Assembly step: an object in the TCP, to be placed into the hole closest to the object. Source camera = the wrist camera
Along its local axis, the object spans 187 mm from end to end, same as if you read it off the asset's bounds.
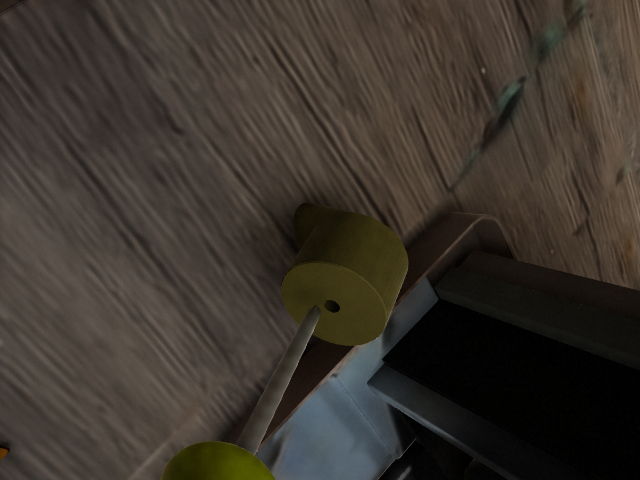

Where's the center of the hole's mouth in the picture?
[331, 306]

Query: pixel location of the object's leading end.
[317, 306]

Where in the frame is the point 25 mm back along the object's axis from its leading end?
[302, 335]

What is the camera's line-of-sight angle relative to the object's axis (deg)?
24°

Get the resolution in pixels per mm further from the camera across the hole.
1.8

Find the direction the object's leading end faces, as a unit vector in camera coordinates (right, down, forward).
[0.18, -0.26, 0.95]

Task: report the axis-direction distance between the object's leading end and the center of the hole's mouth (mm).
3.4 mm

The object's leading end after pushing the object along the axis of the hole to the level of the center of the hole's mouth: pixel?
[320, 300]

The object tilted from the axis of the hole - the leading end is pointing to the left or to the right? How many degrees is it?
Left, 1°

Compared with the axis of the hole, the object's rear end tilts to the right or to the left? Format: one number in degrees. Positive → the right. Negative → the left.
1

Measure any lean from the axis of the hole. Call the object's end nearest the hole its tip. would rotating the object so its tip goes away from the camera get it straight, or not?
no

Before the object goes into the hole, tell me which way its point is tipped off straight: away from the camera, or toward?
Away
